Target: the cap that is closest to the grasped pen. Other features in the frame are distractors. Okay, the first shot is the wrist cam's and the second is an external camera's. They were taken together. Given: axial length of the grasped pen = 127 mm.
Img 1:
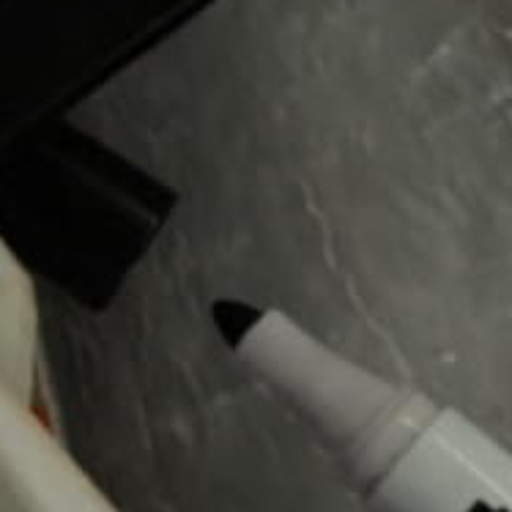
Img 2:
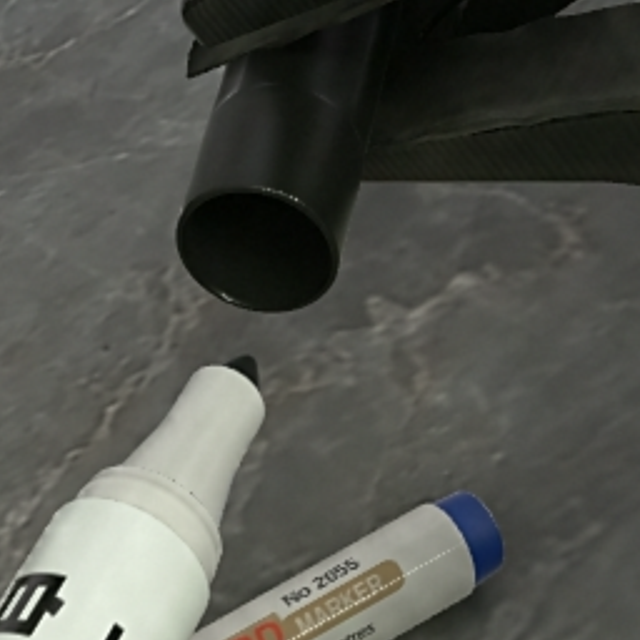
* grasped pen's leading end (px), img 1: (214, 303)
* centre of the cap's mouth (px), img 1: (139, 257)
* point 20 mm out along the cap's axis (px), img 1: (315, 373)
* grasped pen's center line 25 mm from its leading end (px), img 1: (413, 468)
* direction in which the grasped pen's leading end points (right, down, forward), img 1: [-0.77, -0.63, 0.11]
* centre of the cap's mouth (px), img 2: (256, 253)
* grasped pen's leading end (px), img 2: (250, 359)
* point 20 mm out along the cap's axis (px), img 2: (200, 456)
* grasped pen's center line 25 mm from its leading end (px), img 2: (122, 576)
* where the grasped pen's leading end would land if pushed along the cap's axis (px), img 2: (272, 279)
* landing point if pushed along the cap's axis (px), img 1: (141, 254)

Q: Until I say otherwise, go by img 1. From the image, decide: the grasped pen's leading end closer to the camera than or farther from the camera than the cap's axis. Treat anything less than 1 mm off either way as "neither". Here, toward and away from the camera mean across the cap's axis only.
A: farther

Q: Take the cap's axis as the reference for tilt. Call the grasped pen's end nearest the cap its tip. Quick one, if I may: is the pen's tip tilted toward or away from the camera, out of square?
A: Away

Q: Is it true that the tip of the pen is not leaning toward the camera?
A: Yes

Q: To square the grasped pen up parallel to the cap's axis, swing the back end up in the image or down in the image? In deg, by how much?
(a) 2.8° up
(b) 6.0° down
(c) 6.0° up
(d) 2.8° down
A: c

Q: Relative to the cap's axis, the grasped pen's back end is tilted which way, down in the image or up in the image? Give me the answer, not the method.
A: down

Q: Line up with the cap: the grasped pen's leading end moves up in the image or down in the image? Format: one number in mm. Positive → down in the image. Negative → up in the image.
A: 0

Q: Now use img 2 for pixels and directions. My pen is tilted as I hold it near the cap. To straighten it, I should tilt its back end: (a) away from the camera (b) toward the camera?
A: a

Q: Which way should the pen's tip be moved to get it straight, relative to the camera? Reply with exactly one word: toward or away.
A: toward

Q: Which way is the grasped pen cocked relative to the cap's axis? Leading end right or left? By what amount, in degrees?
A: right, 12.0°

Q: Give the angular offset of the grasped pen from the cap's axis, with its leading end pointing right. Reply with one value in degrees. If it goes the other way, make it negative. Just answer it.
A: 12.0
